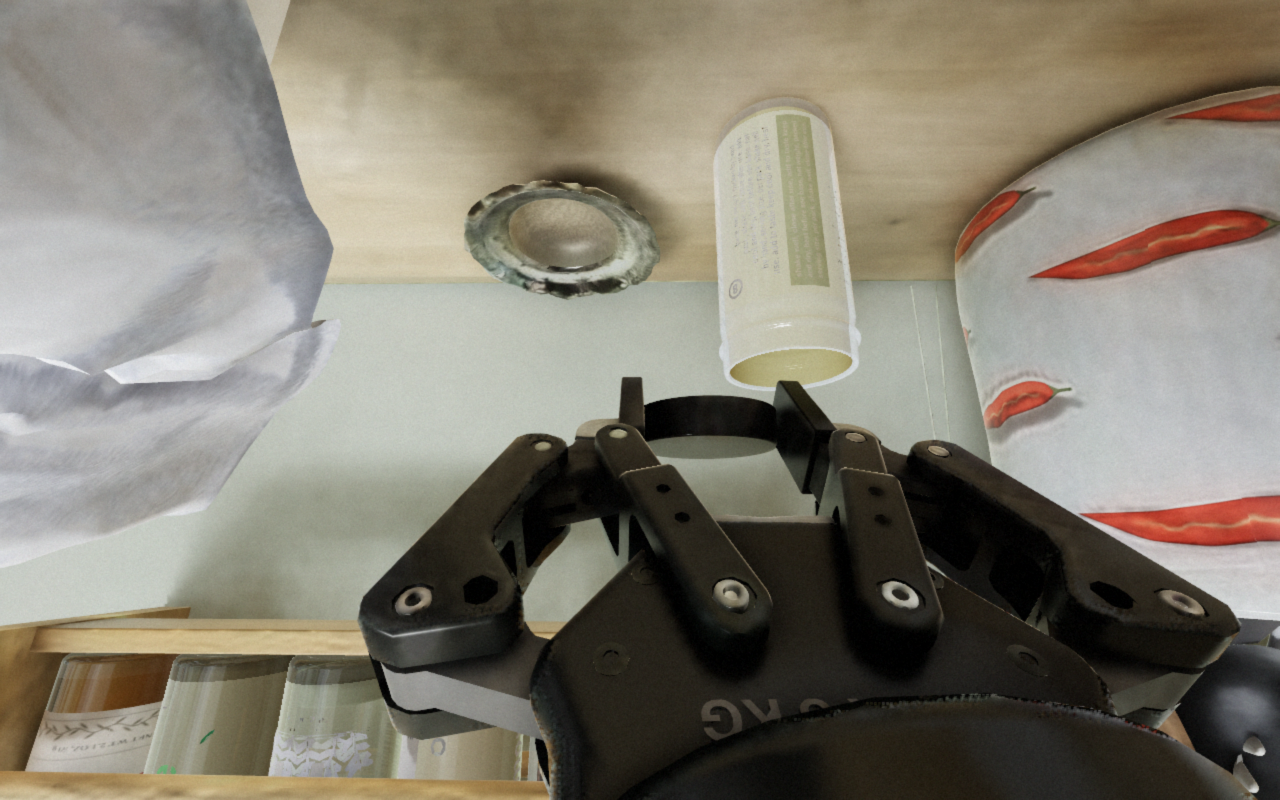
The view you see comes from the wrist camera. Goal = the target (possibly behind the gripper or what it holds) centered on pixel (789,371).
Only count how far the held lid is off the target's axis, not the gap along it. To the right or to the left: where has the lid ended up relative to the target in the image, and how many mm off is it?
To the left, 30.5 mm

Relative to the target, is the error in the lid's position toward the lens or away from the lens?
Away from the lens
